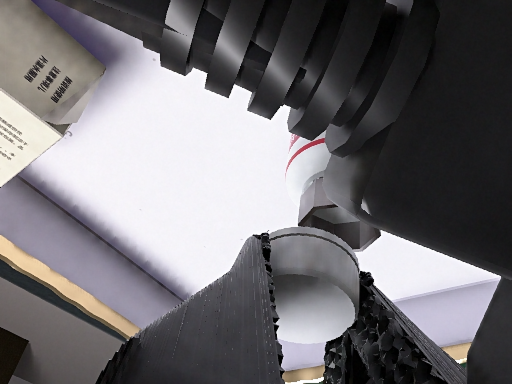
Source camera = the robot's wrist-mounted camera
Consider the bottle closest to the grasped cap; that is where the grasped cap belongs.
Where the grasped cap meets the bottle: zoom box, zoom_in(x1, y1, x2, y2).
zoom_in(170, 130, 410, 370)
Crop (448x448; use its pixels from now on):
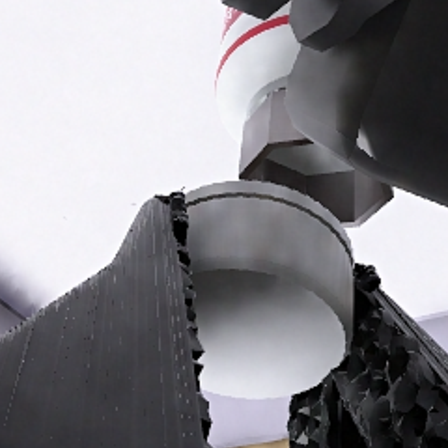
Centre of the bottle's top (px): (315, 186)
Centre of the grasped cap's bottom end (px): (249, 253)
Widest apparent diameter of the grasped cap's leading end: 206 px
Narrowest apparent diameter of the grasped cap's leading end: 140 px
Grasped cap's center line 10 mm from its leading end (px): (244, 307)
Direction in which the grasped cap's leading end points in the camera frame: [0.15, -0.62, 0.77]
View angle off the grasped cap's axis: 47.4°
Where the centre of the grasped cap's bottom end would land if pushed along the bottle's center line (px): (257, 174)
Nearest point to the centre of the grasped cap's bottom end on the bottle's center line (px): (312, 267)
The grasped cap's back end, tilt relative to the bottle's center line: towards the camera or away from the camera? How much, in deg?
8.1° towards
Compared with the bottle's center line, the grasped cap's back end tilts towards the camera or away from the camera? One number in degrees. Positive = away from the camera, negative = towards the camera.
-8.1
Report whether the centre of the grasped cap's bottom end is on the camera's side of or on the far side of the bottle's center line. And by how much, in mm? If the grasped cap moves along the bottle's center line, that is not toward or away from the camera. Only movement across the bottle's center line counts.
2.1 mm to the camera's side
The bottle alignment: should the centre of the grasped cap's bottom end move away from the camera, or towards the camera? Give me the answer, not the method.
Away
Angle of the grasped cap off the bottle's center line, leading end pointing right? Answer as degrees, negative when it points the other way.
0.0
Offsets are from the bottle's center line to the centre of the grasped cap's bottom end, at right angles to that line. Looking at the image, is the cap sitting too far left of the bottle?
Yes
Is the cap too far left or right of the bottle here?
left
